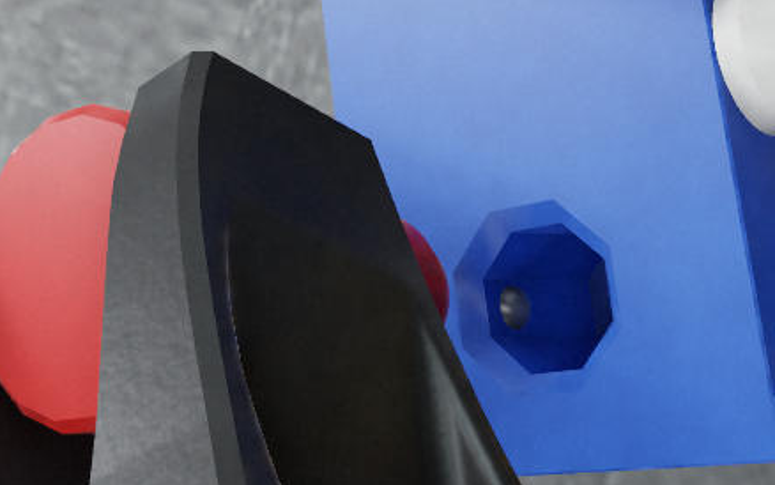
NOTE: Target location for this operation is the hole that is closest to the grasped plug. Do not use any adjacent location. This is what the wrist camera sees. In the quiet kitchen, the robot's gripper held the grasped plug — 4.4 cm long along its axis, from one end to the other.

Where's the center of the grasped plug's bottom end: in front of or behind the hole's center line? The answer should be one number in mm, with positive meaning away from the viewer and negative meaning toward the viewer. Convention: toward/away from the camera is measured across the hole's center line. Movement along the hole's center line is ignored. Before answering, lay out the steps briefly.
Leading end at (398, 298), hole at (534, 298)
Gap along the axis ≈ 35.6 mm
Pushed straight in, it lands at (605, 298)
Its miss has a component of 71.6 px toward the viewer
Scale that way ≈ 7.52 px/mm
Offset = 71.6 / 7.52 = 9.5 mm
Answer: -9.5

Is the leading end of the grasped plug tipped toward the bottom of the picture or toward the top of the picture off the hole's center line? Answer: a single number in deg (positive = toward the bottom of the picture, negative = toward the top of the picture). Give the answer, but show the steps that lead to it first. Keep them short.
Leading end at (398, 298)
30 mm back along its center line: (188, 277)
If it were straight, that would be at (171, 298)
The difference has a component of 20.4 px toward the top of the picture
At about 11.69 px/mm, that's 20.4 / 11.69 = 1.7 mm
Its tail end leans asin(1.7 / 30) = 3° that way, so its leading end points toward the bottom of the picture
Answer: +3

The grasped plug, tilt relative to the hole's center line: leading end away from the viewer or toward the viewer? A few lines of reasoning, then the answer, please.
If it were straight, the grasped plug would be seen about 40° from end-on
It's seen about 36° from end-on
Its tail end leans 40 - 36 = 4° toward the viewer, so its leading end points away from the viewer
Answer: Away
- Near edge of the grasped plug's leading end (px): (456, 298)
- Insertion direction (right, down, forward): [0.77, 0.08, 0.63]
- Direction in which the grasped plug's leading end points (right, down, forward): [0.73, 0.14, 0.67]
